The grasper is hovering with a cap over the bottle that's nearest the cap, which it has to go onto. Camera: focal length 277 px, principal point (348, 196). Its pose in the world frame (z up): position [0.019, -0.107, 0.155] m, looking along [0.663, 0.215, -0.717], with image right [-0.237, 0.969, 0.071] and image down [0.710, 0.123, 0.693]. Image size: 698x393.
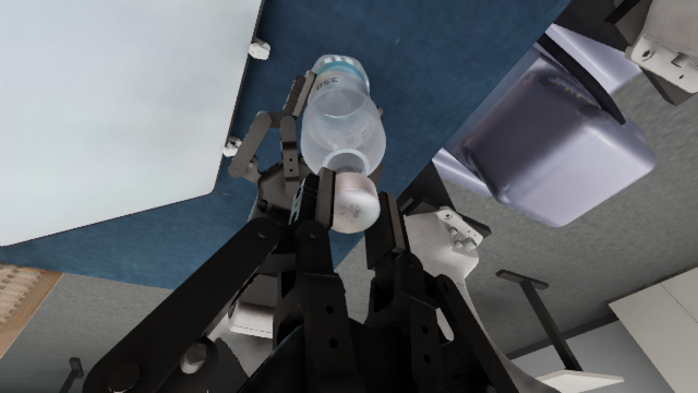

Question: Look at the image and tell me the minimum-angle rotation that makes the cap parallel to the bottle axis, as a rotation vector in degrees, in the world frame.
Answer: [-1, 5, 0]
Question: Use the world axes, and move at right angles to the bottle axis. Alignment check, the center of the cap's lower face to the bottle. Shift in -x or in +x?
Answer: +x
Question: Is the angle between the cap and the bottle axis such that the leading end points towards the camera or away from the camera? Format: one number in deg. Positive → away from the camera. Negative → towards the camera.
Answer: 5
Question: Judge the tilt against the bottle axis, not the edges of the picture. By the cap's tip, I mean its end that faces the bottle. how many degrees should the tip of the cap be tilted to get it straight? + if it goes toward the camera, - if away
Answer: +5°
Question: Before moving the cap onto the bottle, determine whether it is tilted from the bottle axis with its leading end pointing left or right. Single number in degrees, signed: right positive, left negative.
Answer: -1
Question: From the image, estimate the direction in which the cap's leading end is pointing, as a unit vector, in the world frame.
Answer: [0.09, 0.02, -1.00]
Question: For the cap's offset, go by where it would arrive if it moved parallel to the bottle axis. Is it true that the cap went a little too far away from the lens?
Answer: No
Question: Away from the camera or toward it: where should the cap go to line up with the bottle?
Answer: Away from it
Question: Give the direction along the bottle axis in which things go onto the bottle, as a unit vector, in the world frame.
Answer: [0.00, 0.00, -1.00]
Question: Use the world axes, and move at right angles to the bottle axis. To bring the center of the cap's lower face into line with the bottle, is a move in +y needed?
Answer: Yes
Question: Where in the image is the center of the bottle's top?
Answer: (345, 168)
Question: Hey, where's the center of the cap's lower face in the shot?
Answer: (348, 194)
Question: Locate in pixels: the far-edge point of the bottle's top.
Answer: (347, 186)
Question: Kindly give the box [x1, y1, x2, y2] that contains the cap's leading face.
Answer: [321, 171, 376, 215]
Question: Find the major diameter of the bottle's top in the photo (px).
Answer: 47 px
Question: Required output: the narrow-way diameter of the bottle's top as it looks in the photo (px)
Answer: 37 px
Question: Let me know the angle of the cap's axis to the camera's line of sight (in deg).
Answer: 39°
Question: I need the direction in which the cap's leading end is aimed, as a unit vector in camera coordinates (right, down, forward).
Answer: [-0.07, -0.63, 0.78]
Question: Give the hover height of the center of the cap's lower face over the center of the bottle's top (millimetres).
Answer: 34.3 mm
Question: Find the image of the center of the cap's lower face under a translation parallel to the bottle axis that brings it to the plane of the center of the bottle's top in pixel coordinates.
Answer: (345, 157)
